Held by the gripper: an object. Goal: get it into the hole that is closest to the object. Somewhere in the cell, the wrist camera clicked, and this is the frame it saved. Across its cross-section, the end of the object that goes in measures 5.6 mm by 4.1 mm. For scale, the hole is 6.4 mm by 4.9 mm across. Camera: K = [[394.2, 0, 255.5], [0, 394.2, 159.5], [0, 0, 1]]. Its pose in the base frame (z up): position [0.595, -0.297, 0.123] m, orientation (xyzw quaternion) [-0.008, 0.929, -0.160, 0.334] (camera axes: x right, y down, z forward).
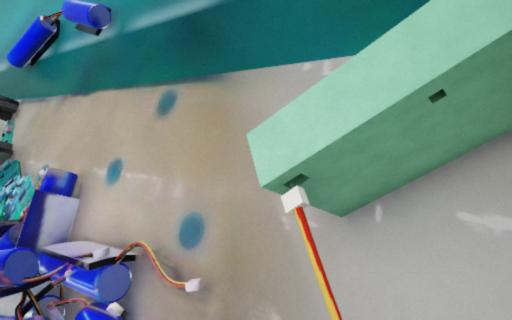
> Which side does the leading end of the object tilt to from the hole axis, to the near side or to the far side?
far side
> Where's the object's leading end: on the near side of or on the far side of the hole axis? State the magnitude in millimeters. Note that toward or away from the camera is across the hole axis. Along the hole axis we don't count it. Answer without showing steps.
near side, 2.6 mm
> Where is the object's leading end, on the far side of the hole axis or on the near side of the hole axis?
near side
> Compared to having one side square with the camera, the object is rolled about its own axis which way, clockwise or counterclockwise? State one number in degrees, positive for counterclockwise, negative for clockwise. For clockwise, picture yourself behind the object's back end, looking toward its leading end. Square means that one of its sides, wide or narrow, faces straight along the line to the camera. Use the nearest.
32.8
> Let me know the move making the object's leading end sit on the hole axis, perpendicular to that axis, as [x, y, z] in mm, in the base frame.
[-0.5, -0.2, -3.2]
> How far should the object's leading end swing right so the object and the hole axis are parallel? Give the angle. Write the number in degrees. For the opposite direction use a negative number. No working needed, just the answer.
-1.6
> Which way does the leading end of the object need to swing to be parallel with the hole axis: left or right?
left
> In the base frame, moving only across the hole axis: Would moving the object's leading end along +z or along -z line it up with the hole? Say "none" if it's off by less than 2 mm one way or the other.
-z
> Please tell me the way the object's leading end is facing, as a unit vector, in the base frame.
[0.45, -0.88, -0.12]
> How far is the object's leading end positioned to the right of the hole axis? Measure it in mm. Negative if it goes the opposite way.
-1.9
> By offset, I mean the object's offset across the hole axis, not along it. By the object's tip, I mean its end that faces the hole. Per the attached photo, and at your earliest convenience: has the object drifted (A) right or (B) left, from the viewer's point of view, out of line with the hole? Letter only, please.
B
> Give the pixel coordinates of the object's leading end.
(292, 192)
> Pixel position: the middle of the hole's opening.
(296, 181)
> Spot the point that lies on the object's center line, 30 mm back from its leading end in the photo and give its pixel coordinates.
(324, 307)
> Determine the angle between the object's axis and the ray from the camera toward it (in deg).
56.9°
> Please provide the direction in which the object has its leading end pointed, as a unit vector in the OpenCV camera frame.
[-0.17, -0.76, 0.63]
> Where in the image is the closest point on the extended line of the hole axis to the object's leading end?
(301, 194)
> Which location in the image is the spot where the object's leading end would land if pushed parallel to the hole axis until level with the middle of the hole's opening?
(288, 179)
